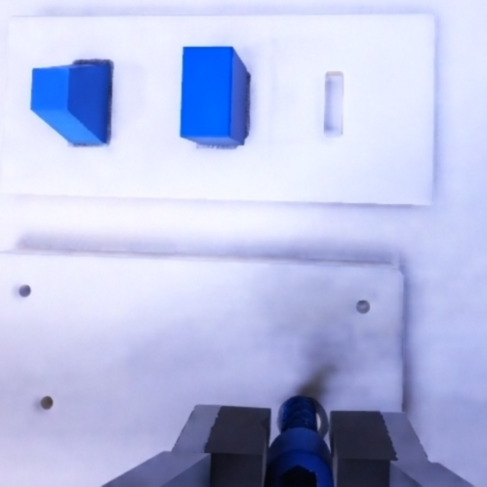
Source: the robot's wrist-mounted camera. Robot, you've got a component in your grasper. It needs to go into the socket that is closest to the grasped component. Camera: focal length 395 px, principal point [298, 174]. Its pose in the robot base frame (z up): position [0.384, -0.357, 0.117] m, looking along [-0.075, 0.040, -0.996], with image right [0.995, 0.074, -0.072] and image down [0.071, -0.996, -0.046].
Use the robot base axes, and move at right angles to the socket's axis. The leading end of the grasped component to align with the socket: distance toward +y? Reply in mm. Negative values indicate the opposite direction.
-4.0
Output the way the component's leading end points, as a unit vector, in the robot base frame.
[-0.06, -0.09, -0.99]
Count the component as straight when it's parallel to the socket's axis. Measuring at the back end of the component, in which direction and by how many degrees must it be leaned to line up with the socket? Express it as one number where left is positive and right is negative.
+3°
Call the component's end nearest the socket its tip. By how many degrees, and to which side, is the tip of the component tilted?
3° to the left
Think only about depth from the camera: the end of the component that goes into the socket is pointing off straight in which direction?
Away from the camera
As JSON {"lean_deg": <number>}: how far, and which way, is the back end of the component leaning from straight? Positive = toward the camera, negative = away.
{"lean_deg": 5}
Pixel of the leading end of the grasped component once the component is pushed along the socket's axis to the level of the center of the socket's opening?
[300, 406]
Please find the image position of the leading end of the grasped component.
[299, 412]
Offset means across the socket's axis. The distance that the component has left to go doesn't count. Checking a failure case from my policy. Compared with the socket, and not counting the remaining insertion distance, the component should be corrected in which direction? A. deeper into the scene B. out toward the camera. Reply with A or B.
A
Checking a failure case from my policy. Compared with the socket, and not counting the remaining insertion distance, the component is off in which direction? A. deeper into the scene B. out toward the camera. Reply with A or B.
B
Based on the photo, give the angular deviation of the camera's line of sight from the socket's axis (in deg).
30 degrees
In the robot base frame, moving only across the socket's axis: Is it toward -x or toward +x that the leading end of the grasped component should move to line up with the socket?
+x
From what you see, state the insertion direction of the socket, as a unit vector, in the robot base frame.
[0.00, 0.00, -1.00]
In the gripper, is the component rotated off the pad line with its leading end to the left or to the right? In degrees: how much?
0 degrees
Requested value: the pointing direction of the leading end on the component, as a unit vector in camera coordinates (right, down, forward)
[0.01, 0.13, 0.99]
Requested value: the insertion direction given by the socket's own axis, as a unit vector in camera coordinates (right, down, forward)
[0.07, 0.05, 1.00]
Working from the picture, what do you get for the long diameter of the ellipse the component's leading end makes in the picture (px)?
36 px
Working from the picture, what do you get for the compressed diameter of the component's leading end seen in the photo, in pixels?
33 px
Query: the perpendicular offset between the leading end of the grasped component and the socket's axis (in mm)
4.1 mm
